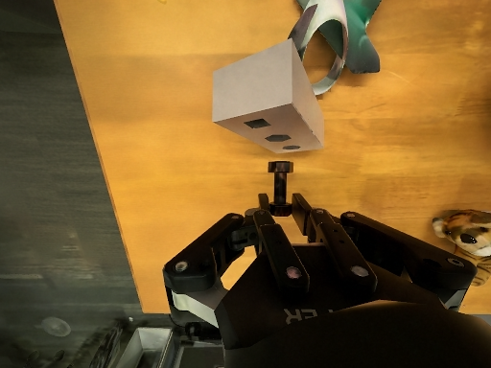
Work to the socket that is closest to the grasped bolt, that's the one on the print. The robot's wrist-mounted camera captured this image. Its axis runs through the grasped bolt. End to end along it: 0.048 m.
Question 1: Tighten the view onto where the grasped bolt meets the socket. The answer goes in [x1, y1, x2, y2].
[230, 110, 340, 220]
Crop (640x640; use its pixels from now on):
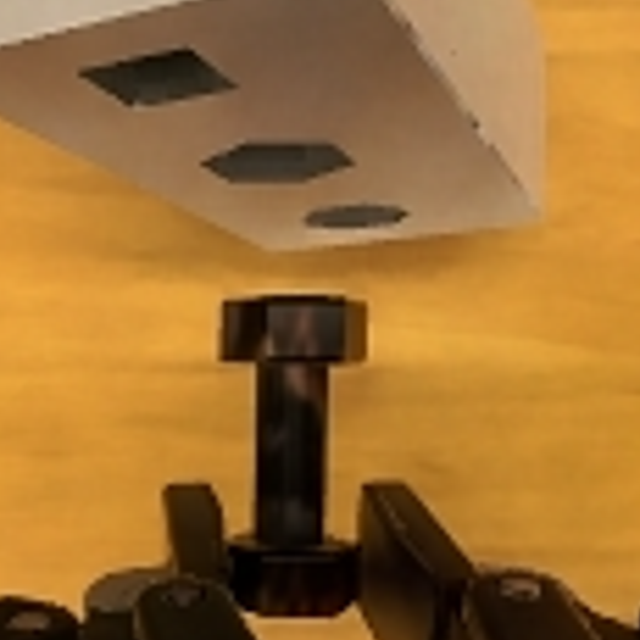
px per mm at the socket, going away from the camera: 1.9
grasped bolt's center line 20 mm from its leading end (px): [291, 425]
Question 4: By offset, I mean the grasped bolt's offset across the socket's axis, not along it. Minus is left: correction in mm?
-3 mm
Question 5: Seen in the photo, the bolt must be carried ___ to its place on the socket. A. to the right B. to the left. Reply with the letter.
B
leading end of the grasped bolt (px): [294, 296]
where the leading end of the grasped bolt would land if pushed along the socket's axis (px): [294, 176]
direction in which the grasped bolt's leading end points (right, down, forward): [0.01, -1.00, -0.08]
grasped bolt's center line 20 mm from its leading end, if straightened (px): [294, 425]
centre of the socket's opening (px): [277, 163]
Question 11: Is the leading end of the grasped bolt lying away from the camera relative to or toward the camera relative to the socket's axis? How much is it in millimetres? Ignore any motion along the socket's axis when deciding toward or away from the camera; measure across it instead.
Can't tell exactly from this view: probably between 1 mm toward and 11 mm away. I'd look again from closer, or from another side.
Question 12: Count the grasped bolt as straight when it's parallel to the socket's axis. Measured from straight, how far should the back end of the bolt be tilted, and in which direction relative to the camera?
6°, toward the camera
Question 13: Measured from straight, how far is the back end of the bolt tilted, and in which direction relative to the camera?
6°, away from the camera
